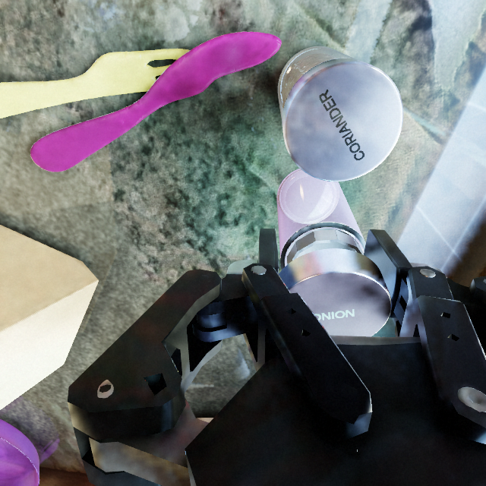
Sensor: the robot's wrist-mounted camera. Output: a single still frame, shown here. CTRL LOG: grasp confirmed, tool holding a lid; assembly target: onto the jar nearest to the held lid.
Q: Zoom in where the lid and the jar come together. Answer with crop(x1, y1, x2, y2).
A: crop(220, 150, 420, 350)
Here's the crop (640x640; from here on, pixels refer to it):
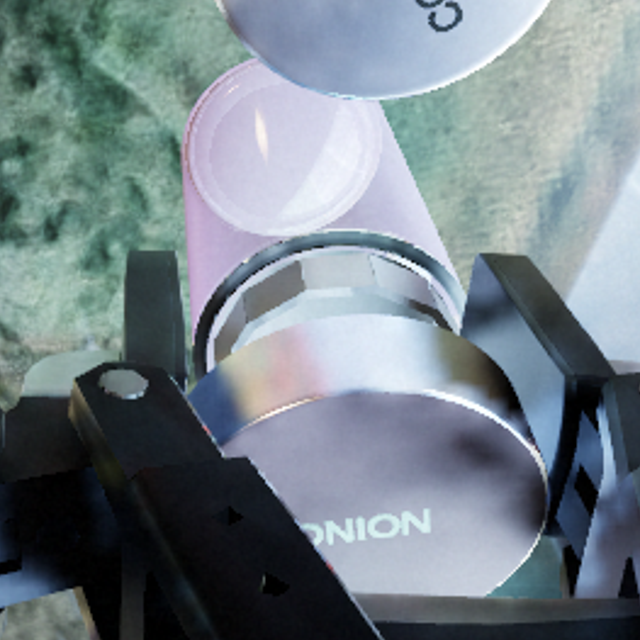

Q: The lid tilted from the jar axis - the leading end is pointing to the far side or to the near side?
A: Near side

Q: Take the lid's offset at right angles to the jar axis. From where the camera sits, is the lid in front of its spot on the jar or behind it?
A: in front

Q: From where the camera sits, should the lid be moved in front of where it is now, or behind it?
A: behind

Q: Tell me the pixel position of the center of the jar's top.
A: (342, 393)

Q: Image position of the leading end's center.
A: (342, 449)

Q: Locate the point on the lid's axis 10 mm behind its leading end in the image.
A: (355, 509)

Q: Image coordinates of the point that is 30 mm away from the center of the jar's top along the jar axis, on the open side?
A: (376, 535)

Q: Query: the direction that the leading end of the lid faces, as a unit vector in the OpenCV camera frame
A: [0.02, -0.61, 0.79]

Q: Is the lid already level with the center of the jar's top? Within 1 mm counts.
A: No

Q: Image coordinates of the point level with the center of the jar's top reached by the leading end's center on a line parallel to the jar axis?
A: (317, 338)
